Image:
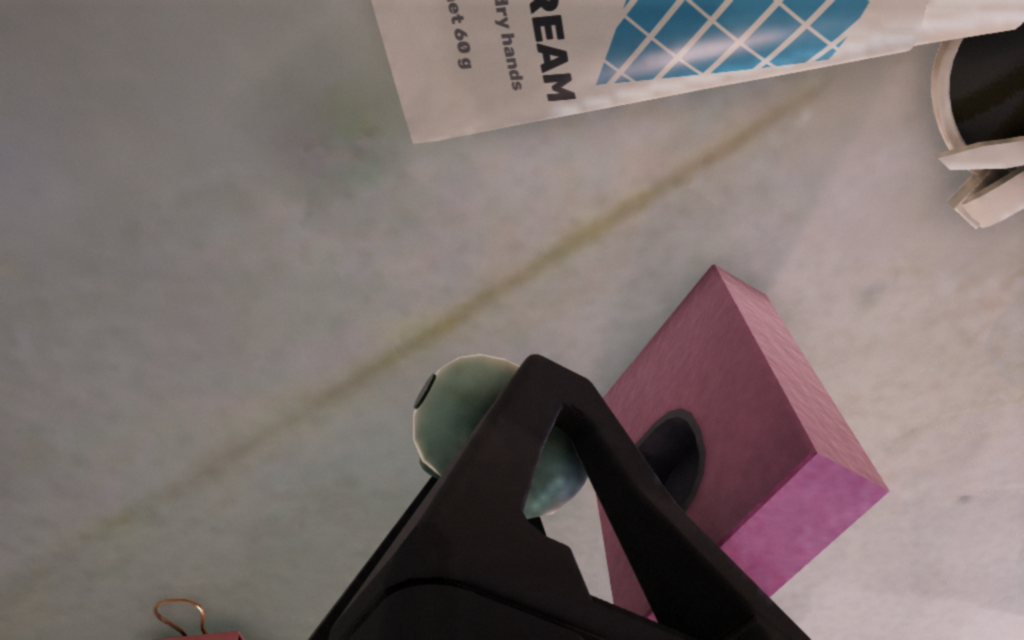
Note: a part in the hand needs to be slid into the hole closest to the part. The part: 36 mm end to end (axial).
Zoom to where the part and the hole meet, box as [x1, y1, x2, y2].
[310, 120, 830, 640]
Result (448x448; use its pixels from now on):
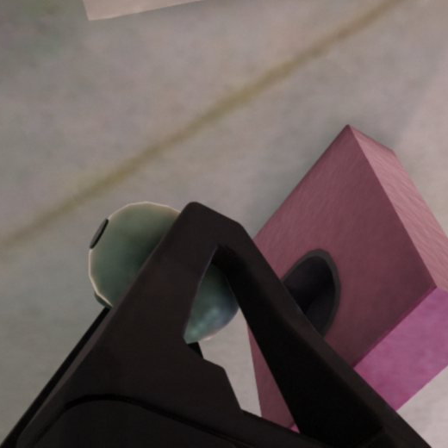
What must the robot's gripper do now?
Swing the part's rear end 4.3° toward the bottom of the picture and 6.2° toward the viewer, pivoting on its leading end. Move the part 7.1 mm toward the top of the picture and 11.7 mm away from the viewer. Then slide it straight in.
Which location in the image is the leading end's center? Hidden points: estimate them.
[232, 309]
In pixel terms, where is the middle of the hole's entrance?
[298, 308]
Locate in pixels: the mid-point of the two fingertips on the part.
[182, 252]
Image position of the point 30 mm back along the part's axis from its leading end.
[121, 246]
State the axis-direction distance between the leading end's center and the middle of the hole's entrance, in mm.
22.5 mm
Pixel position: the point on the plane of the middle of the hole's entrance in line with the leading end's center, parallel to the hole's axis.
[310, 345]
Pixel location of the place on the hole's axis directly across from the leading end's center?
[226, 273]
